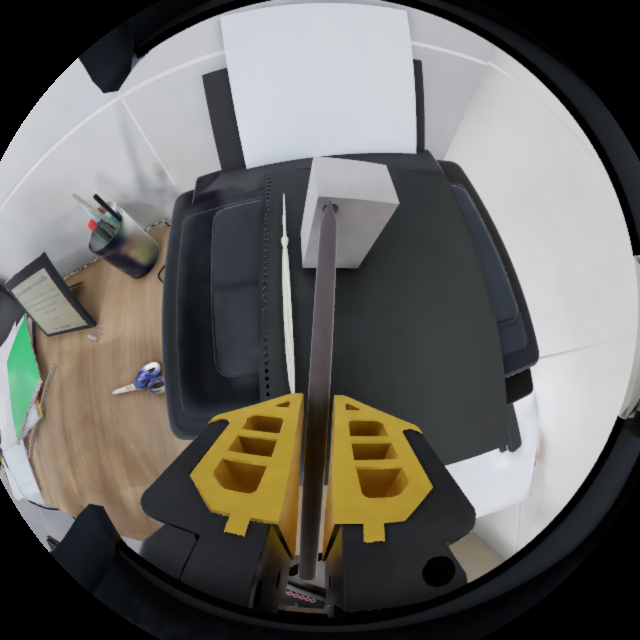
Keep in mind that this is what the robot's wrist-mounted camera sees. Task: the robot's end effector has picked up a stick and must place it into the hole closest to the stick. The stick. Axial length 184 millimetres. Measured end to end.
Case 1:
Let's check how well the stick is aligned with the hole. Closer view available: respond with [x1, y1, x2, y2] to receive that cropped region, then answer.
[280, 160, 380, 260]
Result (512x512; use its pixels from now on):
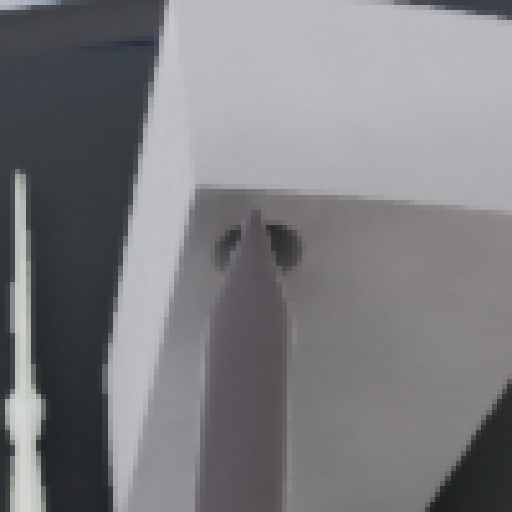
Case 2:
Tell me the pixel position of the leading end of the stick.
(255, 210)
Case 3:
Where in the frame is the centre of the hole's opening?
(258, 252)
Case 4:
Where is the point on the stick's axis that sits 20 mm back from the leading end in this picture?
(247, 369)
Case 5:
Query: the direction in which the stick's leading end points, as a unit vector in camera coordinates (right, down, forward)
[0.06, -0.97, 0.25]
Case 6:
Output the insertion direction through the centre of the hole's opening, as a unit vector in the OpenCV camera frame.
[-0.08, -0.97, 0.25]
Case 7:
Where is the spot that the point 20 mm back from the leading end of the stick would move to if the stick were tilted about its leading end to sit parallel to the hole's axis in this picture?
(277, 369)
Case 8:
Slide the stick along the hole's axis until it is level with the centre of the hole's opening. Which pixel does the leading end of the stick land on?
(253, 198)
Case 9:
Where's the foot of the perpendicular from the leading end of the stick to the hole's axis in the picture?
(259, 264)
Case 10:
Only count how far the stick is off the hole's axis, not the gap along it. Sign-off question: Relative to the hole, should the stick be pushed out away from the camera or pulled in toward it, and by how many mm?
Out away from the camera, 9 mm
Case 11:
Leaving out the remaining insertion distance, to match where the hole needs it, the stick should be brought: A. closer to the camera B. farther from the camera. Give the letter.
B
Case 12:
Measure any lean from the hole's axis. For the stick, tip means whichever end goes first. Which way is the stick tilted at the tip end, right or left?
Right
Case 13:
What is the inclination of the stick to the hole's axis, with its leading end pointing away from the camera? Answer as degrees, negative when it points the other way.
1
